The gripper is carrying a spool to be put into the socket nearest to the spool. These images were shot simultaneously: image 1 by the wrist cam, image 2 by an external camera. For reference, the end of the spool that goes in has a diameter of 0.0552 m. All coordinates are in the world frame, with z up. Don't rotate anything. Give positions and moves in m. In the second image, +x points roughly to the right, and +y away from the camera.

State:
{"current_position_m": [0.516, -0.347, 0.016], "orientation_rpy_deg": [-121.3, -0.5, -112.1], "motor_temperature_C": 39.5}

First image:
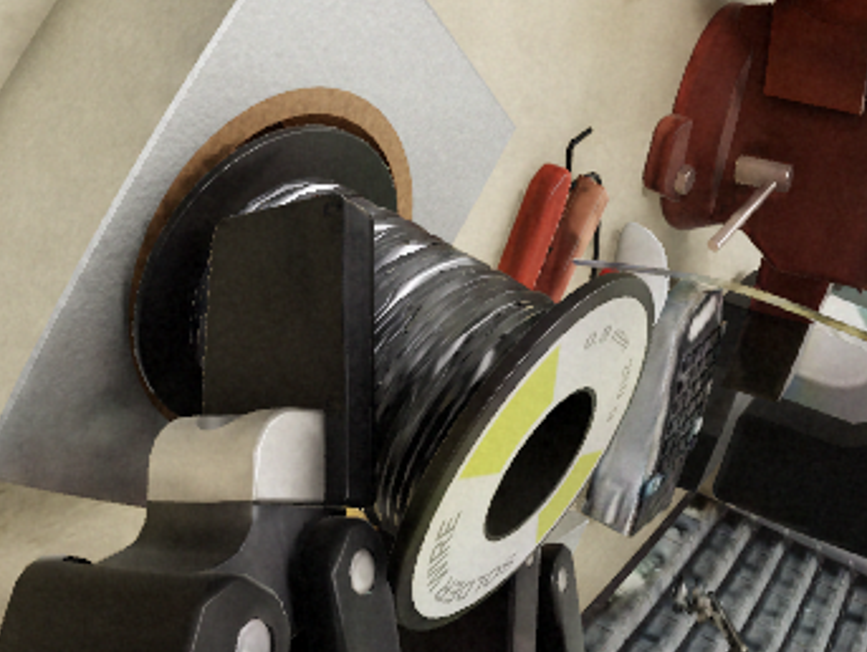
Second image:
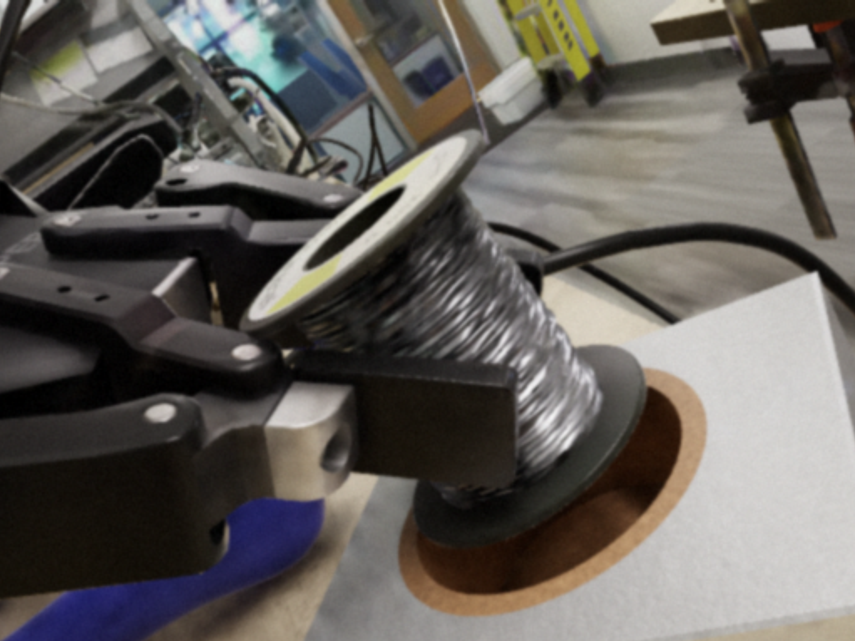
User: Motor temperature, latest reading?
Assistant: 39.5 C
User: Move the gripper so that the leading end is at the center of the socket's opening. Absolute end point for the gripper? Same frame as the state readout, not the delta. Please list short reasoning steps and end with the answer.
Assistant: Now at [0.516, -0.347, 0.016]
Move by [-0.001, -0.008, -0.004]
x: 0.516 - 0.001 = 0.515
y: -0.347 - 0.008 = -0.355
z: 0.016 - 0.004 = 0.012
Answer: [0.515, -0.355, 0.012]
